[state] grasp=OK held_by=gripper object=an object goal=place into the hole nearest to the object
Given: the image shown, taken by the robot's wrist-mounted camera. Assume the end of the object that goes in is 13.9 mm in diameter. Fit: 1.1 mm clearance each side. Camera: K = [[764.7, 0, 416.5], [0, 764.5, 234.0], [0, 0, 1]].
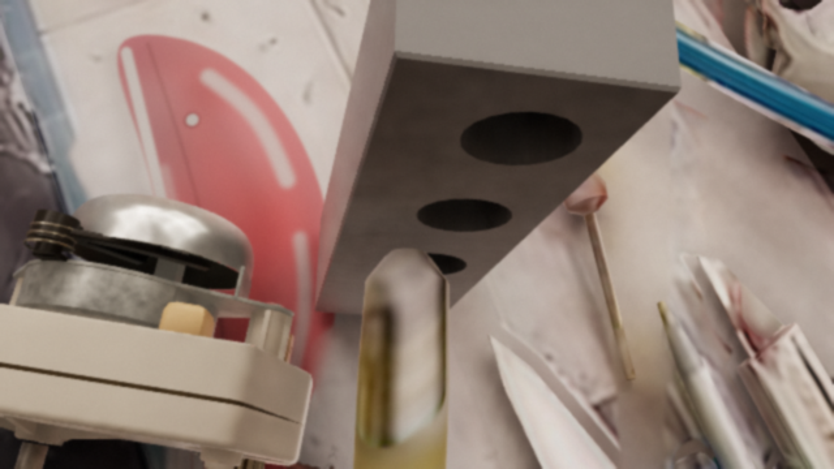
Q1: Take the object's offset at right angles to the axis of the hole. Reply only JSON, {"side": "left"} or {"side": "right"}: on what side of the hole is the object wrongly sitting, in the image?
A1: {"side": "left"}

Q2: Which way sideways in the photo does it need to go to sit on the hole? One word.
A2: right
